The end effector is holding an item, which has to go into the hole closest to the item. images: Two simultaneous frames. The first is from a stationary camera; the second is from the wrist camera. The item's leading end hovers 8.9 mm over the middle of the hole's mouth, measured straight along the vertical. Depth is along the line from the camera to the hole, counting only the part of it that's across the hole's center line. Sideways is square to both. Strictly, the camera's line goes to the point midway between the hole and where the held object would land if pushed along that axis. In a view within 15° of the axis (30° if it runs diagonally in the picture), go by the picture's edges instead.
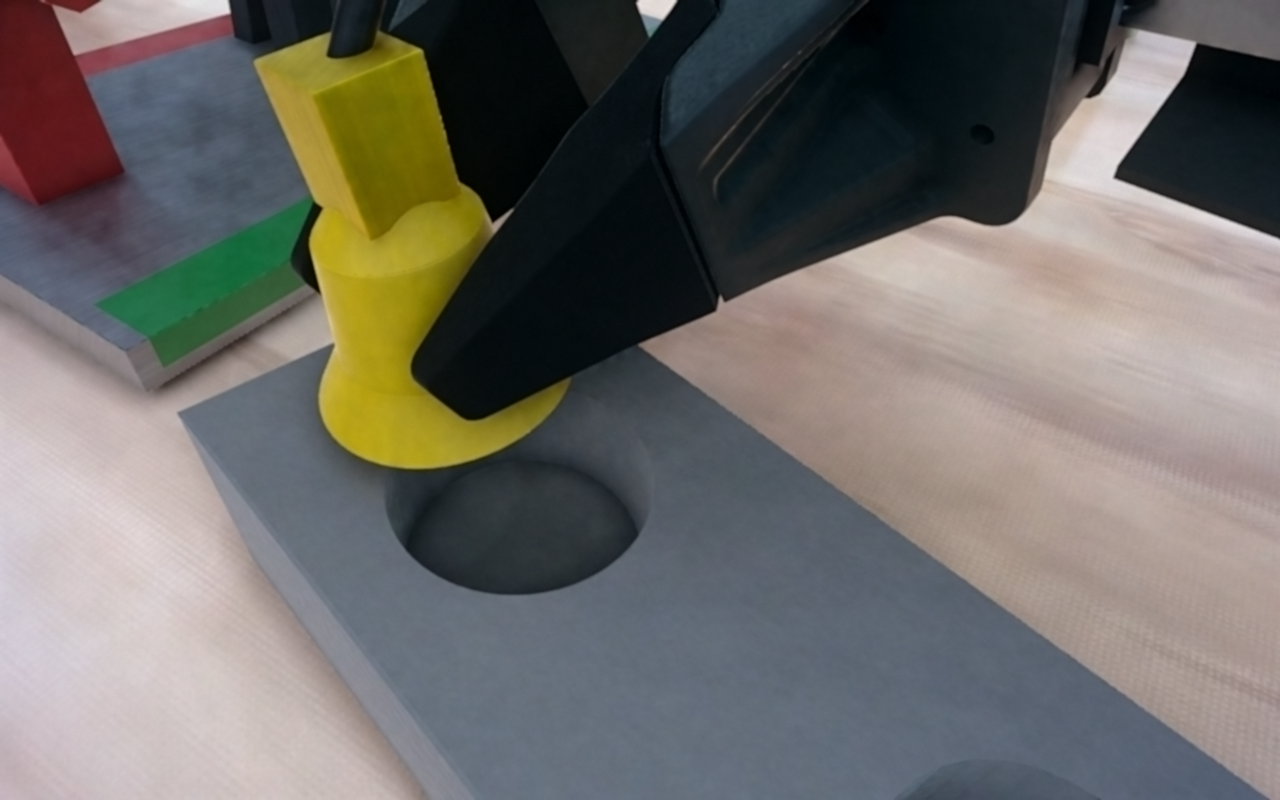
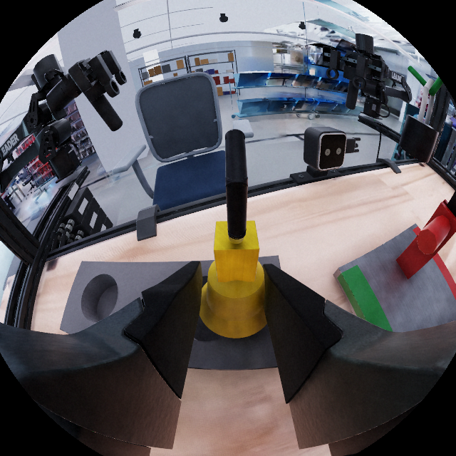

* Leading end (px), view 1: x=449, y=367
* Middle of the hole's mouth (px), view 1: x=522, y=476
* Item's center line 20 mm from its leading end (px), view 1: x=407, y=250
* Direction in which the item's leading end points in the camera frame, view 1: [0.06, 0.67, 0.74]
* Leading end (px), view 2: x=235, y=301
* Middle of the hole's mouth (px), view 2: x=205, y=306
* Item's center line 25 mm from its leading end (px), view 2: x=236, y=271
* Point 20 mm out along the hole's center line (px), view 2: x=195, y=293
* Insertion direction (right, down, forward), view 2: [0.11, 0.65, 0.75]
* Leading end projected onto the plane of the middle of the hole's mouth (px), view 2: x=237, y=306
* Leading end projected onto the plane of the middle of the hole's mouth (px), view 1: x=454, y=410
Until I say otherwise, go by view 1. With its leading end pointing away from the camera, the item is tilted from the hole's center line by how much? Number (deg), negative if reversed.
1
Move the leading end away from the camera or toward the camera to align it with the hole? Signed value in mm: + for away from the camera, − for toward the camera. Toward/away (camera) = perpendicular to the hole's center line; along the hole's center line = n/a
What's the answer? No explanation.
-14
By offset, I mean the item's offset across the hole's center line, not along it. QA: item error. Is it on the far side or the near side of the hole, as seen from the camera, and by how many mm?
Far side, 14 mm
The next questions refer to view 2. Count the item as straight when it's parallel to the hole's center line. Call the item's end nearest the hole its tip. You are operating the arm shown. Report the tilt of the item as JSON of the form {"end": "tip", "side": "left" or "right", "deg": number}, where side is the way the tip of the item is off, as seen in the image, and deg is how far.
{"end": "tip", "side": "left", "deg": 8}
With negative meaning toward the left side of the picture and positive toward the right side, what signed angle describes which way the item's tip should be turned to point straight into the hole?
+8°
